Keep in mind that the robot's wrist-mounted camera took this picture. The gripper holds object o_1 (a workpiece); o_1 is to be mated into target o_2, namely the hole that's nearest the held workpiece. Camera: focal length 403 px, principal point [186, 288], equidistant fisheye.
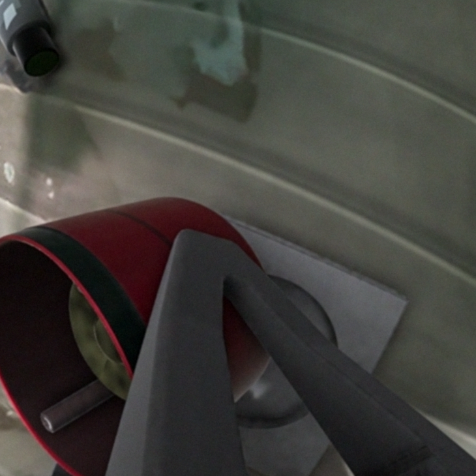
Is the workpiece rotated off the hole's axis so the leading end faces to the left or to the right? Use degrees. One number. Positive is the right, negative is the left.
+19
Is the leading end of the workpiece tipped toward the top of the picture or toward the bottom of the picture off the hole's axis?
Up
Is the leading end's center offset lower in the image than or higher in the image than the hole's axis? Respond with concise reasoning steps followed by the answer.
Leading end at [180, 303], hole at [255, 355]
Gap along the axis ≈ 40.8 mm
Pushed straight in, it lands at [215, 284]
Its miss has a component of 68.7 px toward the top of the picture
Scale that way ≈ 2.41 px/mm
Offset = 68.7 / 2.41 = 28.5 mm
Answer: Higher
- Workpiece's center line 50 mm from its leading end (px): [46, 374]
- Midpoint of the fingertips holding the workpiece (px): [145, 324]
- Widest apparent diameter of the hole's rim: 163 px
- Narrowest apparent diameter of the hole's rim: 153 px
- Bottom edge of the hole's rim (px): [250, 428]
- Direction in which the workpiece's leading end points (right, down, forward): [0.61, -0.30, 0.74]
